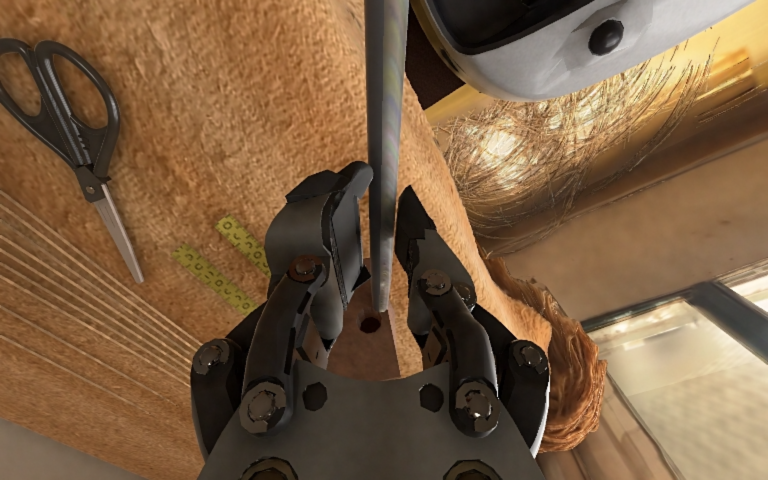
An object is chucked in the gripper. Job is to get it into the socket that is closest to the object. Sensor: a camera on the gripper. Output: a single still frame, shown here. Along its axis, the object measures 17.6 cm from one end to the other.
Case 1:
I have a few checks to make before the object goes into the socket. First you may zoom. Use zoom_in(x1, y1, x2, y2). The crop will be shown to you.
zoom_in(330, 260, 430, 360)
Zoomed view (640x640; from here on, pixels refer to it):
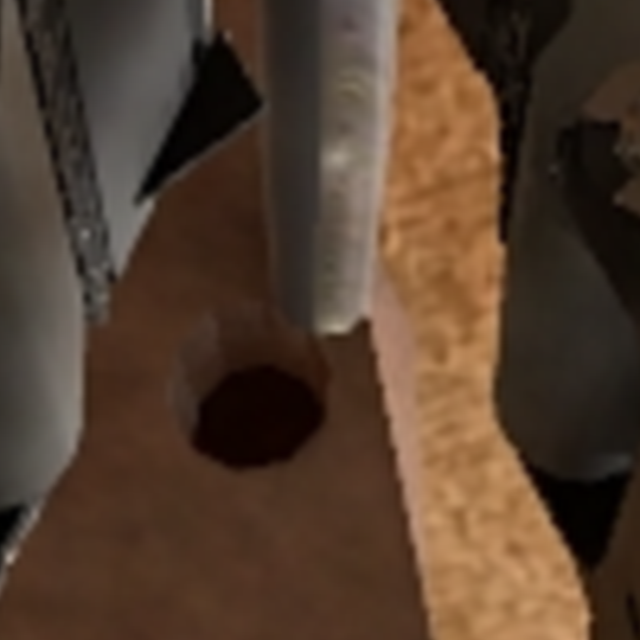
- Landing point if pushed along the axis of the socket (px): (322,299)
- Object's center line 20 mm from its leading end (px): (325,176)
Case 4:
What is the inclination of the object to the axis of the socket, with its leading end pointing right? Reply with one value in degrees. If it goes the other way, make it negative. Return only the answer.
-0.7
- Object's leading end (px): (322,291)
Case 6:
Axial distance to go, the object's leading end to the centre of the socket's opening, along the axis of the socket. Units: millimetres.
Can't tell exactly when looking along the axis: probably 0 to 15 mm. A side view would help.
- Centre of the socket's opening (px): (249,384)
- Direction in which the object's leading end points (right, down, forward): [-0.02, 0.70, 0.72]
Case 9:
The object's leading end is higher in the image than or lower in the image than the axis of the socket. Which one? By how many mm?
8.5 mm higher
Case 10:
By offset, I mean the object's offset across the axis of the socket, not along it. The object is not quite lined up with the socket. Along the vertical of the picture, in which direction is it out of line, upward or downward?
Upward
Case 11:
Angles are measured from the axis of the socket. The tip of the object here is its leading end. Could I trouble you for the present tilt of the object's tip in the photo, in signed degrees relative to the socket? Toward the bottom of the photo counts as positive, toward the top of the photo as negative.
+18.7°
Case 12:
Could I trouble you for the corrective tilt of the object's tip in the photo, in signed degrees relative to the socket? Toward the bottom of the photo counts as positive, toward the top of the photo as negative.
-18.7°
